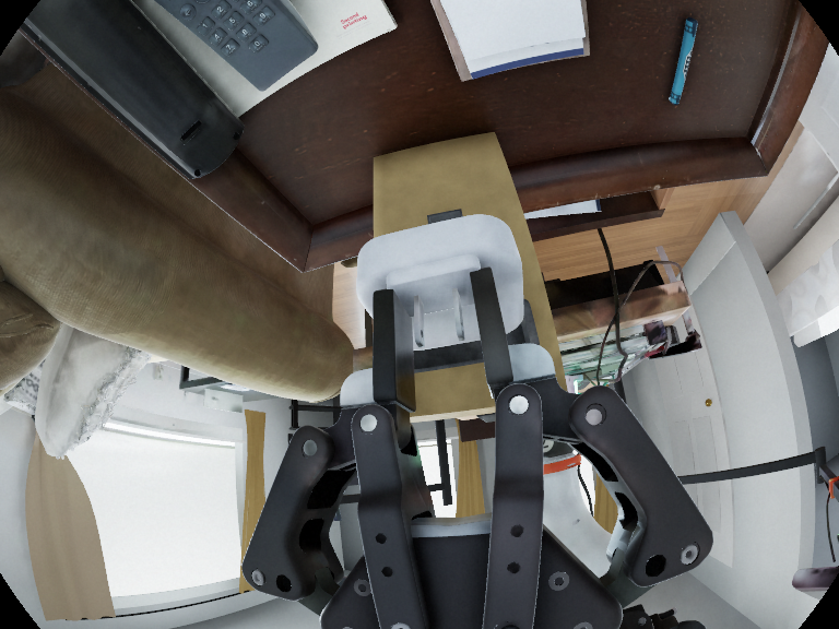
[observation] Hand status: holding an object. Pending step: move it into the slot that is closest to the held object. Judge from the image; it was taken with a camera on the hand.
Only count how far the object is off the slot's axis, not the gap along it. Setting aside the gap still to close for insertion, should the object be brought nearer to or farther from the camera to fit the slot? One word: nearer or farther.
nearer
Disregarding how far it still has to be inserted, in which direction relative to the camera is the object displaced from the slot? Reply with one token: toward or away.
away
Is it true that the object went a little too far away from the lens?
Yes
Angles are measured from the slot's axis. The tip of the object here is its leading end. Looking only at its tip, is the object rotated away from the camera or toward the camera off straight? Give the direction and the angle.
Toward the camera, 7°
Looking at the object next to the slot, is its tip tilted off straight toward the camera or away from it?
Its tip is tilted off toward the camera.
